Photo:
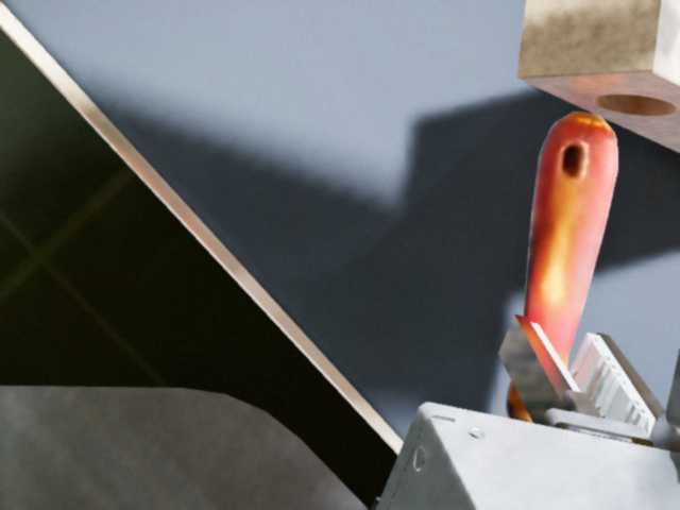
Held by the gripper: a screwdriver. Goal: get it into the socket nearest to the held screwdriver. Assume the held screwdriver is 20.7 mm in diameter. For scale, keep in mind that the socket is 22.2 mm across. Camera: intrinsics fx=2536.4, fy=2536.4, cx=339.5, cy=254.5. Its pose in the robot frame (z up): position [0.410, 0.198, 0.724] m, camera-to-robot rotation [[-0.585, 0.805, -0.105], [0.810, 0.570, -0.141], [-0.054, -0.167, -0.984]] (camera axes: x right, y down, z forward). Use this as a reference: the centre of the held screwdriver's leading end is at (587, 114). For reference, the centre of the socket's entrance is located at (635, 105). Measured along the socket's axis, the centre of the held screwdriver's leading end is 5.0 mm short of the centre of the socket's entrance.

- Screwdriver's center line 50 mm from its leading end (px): (554, 302)
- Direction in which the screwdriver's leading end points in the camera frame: [0.18, -0.98, 0.06]
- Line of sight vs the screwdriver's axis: 82.3°
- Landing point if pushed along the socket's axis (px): (589, 95)
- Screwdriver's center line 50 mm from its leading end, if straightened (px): (564, 302)

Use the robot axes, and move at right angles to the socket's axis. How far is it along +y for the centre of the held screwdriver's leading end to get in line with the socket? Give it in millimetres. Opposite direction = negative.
10.9

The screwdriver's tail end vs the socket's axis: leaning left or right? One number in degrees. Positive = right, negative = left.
-3.2

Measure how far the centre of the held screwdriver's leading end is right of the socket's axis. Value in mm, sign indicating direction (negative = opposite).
-12.2

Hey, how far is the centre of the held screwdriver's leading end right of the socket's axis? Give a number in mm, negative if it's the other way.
-12.2

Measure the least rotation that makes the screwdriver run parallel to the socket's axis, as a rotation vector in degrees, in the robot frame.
[3, -5, 3]

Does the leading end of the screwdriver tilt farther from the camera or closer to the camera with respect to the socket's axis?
Closer

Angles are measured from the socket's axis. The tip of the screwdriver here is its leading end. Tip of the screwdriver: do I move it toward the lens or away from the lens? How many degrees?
Away from the lens, 5.3°

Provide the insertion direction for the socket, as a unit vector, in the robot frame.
[-0.88, -0.47, 0.00]

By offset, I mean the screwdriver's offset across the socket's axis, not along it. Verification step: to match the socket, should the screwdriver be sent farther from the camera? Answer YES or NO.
YES

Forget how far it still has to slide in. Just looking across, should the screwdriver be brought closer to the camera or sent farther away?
farther away
